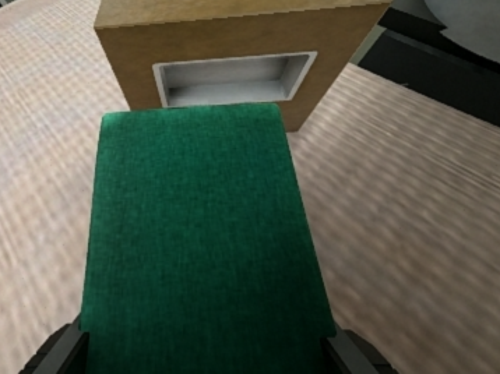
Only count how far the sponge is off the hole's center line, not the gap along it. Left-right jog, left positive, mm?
-21 mm

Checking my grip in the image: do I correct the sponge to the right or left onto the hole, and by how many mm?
Right, 21 mm

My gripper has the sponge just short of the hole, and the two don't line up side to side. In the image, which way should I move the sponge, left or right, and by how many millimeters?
Right, 21 mm

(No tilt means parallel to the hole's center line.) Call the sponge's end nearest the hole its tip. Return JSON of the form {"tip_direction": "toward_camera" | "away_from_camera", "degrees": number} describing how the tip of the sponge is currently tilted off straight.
{"tip_direction": "toward_camera", "degrees": 6.3}

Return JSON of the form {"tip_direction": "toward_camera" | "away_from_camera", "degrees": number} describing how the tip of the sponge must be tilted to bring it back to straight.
{"tip_direction": "away_from_camera", "degrees": 6.3}

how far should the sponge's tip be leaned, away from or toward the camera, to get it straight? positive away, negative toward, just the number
+6.3°

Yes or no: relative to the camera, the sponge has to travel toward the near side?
No
